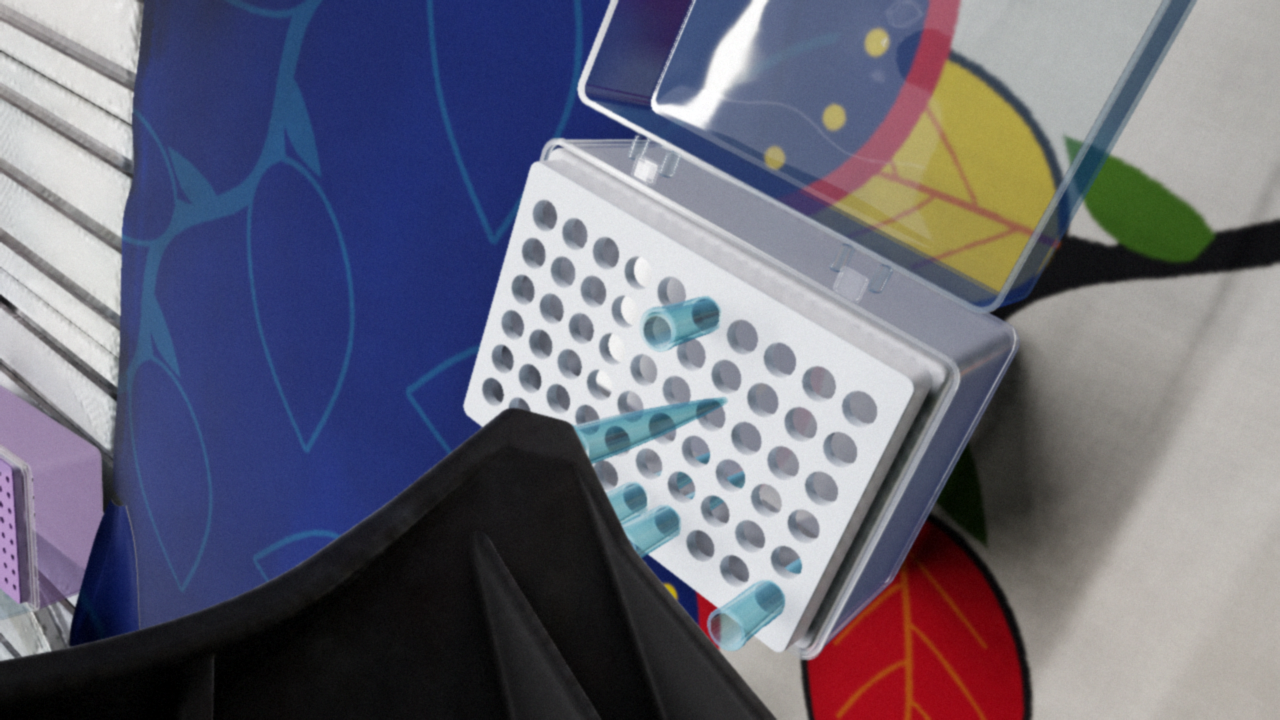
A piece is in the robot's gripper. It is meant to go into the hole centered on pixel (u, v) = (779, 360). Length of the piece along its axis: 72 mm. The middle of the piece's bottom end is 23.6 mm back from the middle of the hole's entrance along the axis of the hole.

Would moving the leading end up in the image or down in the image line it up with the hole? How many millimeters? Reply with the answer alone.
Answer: Up, 3 mm

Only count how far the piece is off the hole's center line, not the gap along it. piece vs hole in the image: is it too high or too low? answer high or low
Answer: low

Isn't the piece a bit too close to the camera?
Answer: No

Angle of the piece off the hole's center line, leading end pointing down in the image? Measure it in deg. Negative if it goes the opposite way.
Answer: 2.6

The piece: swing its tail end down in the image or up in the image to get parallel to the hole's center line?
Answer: Down

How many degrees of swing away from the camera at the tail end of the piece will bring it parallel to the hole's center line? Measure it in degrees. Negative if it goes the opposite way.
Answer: 3.9

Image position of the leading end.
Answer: (724, 400)

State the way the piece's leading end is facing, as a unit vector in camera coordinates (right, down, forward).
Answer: [0.56, -0.12, 0.82]

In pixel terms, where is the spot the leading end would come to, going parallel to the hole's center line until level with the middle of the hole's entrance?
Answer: (781, 377)

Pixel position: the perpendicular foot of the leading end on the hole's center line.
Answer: (723, 382)
